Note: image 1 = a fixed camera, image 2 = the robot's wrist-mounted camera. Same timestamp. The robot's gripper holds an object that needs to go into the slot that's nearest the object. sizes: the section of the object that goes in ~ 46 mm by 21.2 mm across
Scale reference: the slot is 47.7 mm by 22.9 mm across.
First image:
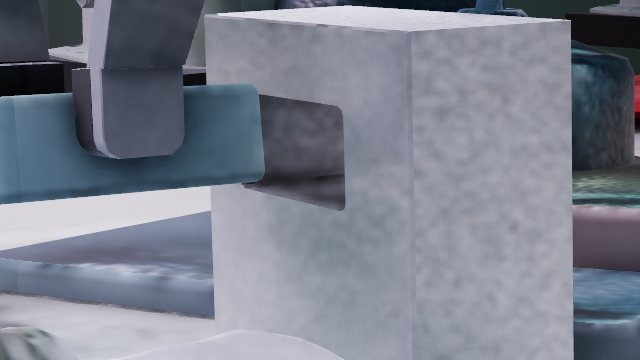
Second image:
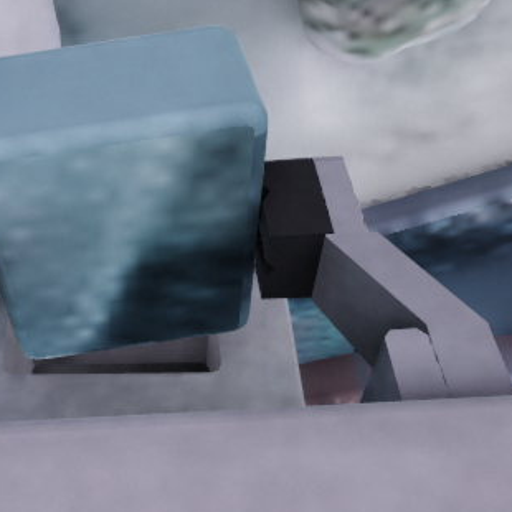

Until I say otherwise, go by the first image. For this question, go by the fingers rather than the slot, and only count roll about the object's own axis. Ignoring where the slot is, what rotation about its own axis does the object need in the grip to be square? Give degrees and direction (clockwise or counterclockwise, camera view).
4.9° clockwise
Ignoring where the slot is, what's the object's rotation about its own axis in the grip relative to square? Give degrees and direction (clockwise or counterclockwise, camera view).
4.9° counterclockwise
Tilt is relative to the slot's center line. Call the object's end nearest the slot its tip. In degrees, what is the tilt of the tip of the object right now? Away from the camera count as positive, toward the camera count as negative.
+1.5°
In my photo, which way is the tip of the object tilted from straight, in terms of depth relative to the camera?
Away from the camera
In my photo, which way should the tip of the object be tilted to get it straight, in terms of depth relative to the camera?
Toward the camera
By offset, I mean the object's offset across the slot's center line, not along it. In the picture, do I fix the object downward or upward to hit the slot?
Fix it downward in the picture.
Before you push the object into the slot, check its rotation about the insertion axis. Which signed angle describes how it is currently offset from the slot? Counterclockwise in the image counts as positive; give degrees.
+7.5°
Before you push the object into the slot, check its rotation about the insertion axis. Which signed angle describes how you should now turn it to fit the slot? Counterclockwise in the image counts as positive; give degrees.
-7.5°
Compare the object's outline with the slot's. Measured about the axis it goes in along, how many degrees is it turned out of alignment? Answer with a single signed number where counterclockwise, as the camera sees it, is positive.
+7.5 degrees
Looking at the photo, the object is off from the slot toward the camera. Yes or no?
No
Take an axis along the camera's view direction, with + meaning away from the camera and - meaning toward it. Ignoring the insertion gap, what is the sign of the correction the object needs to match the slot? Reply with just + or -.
-
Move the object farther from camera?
No
